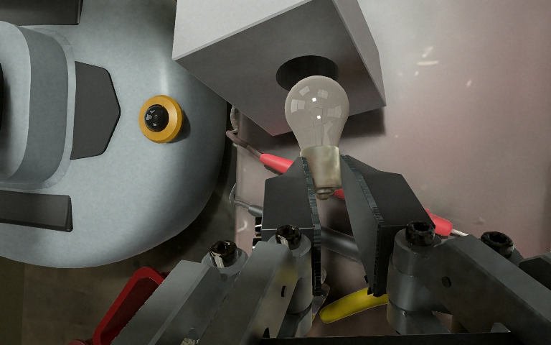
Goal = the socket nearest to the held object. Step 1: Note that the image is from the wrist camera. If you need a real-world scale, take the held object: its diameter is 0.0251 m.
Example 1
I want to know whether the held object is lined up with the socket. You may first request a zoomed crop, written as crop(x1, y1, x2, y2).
crop(210, 0, 480, 270)
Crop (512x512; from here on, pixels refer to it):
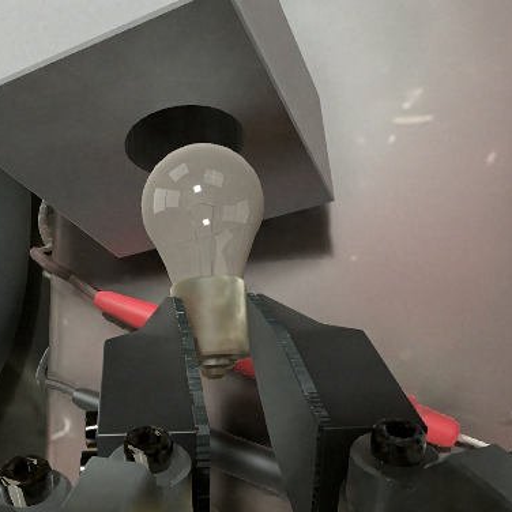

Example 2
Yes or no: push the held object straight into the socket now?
No. Tilt the held object's back end 10° to the near side, pivoting on its leading end. Move the held object 2.8 mm left and 2.1 mm to the far side. Then push it straight in.

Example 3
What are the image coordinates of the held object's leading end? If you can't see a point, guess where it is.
(197, 149)

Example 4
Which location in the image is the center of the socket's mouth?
(184, 144)

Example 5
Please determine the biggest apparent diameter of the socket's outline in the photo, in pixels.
120 px

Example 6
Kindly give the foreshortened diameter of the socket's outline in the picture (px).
71 px

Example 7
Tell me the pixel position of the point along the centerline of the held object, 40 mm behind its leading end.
(211, 336)

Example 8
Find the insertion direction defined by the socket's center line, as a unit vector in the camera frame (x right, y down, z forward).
[-0.02, -0.94, 0.34]

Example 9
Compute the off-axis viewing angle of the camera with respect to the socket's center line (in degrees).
55°

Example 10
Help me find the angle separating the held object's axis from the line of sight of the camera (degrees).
65°

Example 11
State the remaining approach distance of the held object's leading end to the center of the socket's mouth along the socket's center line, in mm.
3.1 mm

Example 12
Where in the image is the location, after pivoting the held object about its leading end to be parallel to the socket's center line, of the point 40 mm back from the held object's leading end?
(210, 327)

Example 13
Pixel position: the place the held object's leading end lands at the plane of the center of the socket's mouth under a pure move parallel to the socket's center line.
(196, 136)
